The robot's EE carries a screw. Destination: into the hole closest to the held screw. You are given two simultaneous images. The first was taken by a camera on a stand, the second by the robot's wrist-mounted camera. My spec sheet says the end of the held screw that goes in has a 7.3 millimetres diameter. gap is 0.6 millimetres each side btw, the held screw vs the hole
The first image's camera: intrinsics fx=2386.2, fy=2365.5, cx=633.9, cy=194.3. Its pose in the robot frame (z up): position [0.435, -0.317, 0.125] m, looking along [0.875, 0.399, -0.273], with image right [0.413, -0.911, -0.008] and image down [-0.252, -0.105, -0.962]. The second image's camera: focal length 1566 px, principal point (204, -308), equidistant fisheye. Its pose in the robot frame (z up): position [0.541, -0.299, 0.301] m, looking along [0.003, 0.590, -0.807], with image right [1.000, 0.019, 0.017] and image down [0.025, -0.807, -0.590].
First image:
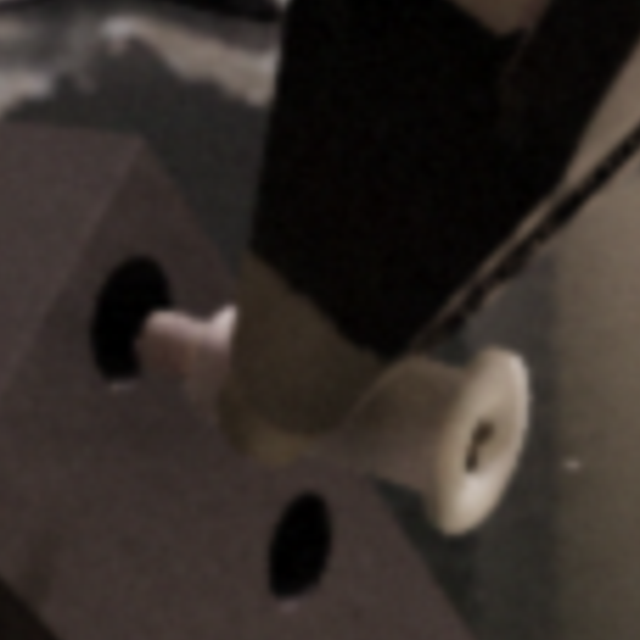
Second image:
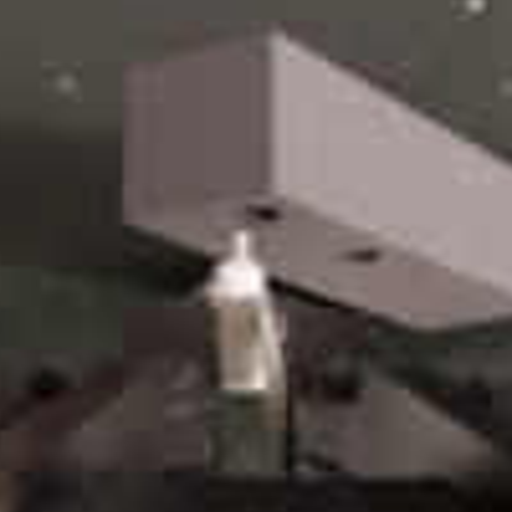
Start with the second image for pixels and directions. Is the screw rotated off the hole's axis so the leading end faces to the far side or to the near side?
near side
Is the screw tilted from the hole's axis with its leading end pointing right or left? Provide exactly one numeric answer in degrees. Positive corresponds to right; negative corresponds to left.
0
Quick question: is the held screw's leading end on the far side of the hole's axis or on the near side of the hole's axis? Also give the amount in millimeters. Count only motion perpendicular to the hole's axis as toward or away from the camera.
0 mm
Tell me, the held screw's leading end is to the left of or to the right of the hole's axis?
left
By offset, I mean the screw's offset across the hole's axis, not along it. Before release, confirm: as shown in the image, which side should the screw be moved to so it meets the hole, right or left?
Right
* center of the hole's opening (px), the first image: (132, 322)
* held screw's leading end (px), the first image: (148, 337)
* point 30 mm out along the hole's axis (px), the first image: (565, 388)
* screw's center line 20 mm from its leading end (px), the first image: (435, 428)
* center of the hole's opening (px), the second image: (252, 214)
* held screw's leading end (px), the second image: (237, 231)
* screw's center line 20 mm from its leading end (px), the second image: (236, 366)
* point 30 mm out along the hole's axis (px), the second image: (250, 412)
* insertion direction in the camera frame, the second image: [0.02, -0.81, 0.59]
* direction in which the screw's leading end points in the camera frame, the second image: [0.01, -0.89, 0.46]
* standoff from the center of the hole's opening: 3 mm
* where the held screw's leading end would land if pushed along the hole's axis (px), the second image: (237, 214)
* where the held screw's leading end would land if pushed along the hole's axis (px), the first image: (112, 331)
